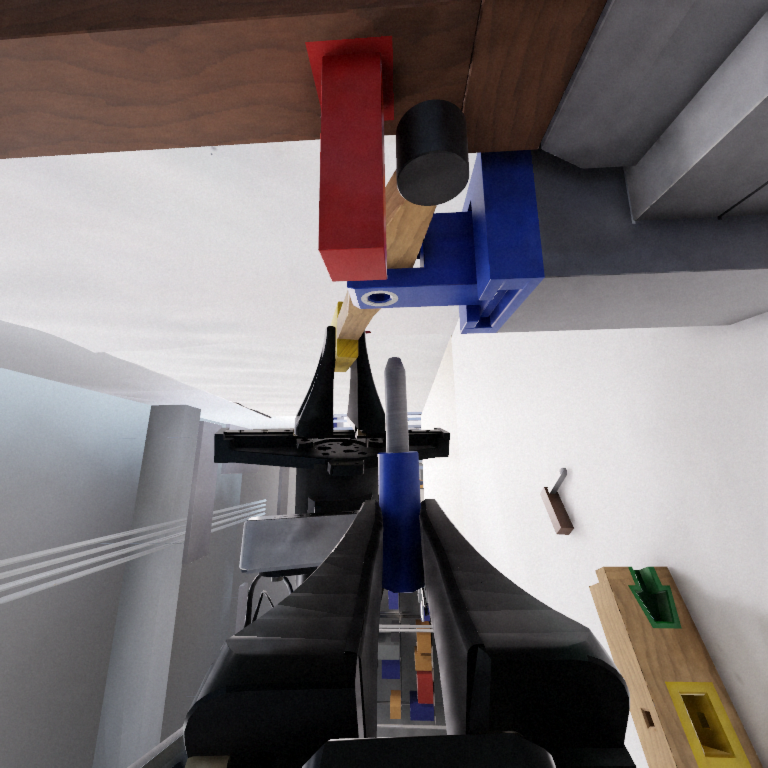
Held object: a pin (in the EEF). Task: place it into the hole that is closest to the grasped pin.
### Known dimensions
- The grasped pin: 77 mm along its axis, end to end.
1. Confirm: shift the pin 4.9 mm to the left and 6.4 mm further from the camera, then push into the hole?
Yes. It's already straight, so go ahead.
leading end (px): (394, 358)
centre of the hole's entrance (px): (379, 298)
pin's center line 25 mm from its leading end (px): (396, 425)
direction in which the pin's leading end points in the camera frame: [-0.03, -0.98, 0.17]
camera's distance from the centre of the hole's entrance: 13.8 cm
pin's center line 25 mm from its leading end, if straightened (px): (396, 426)
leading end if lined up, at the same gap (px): (381, 362)
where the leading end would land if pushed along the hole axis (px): (391, 291)
